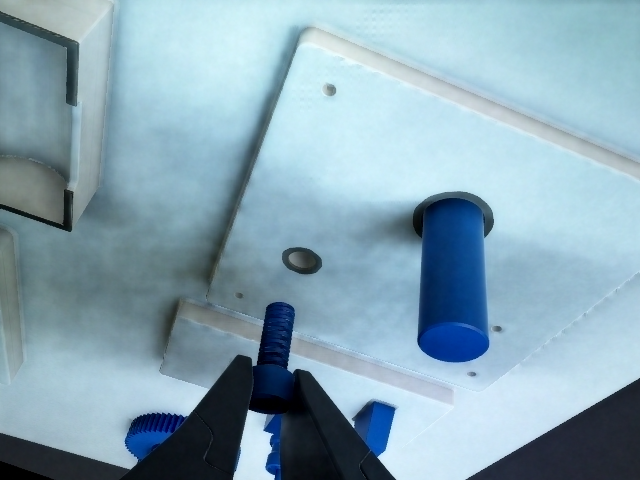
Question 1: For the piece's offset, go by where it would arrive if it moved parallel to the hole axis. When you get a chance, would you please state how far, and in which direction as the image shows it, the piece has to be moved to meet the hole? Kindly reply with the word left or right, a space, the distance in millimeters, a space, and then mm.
right 2.7 mm
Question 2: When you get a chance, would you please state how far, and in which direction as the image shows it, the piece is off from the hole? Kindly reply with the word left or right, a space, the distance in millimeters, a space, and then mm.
left 2.7 mm
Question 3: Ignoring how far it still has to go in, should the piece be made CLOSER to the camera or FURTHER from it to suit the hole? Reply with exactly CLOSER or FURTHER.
FURTHER
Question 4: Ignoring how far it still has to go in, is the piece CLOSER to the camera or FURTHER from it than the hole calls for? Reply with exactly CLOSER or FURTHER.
CLOSER
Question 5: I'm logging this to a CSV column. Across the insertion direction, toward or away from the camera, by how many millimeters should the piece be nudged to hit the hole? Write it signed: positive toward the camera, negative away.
-4.0
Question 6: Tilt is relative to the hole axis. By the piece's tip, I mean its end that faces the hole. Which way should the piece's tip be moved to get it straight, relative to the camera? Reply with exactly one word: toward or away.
away
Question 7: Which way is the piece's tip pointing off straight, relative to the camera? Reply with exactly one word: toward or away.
toward
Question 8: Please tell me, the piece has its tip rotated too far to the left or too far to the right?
Too far to the left.
